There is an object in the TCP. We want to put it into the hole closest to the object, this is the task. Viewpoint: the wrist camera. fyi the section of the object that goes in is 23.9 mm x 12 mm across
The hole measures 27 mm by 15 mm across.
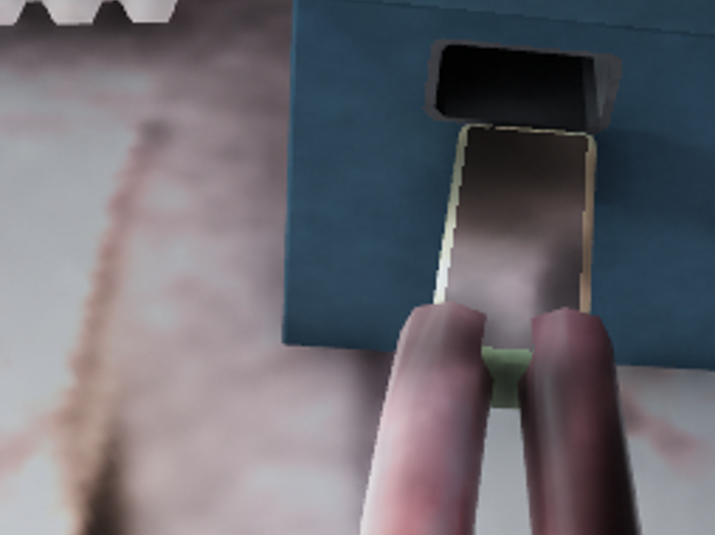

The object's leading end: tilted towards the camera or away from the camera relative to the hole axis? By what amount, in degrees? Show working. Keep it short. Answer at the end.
Leading end at (521, 151)
50 mm back along its center line: (528, 373)
If it were straight, that would be at (532, 391)
The difference has a component of 17.9 px towards the camera
At about 4.43 px/mm, that's 17.9 / 4.43 = 4.0 mm
Its rear end leans asin(4.0 / 50) = 5° that way, so its leading end points away from the camera
So: 5° away
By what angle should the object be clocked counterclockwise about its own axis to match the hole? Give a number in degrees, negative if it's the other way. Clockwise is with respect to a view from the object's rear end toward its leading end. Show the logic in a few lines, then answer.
Across its leading end, its midline runs from (459, 149) to (583, 153)
Matched to the hole, that would run from (459, 145) to (583, 157)
So it's rolled about 5° counterclockwise
So: -5
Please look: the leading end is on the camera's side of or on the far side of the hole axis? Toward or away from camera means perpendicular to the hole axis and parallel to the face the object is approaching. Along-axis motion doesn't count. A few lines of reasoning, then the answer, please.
Leading end at (521, 151), hole at (522, 87)
Gap along the axis ≈ 2.7 mm
Pushed straight in, it lands at (521, 140)
Its miss has a component of 52.4 px away from the camera
Scale that way ≈ 4.66 px/mm
Offset = 52.4 / 4.66 = 11.2 mm
So: far side
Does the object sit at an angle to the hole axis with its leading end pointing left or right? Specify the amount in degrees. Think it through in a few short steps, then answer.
Leading end at (521, 151)
50 mm back along its center line: (528, 373)
If it were straight, that would be at (532, 391)
The difference has a component of 3.4 px left
At about 7.11 px/mm, that's 3.4 / 7.11 = 0.5 mm
Its rear end leans asin(0.5 / 50) = 1° that way, so its leading end points right
So: 1° right
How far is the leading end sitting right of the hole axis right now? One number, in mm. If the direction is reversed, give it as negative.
-0.6
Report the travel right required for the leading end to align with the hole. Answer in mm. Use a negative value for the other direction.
0.6
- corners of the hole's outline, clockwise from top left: (442, 42), (613, 59), (597, 130), (433, 115)
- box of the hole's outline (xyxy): [433, 42, 613, 130]
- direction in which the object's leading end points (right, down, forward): [-0.06, -0.69, 0.72]
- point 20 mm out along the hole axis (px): (526, 174)
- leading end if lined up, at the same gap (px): (523, 99)
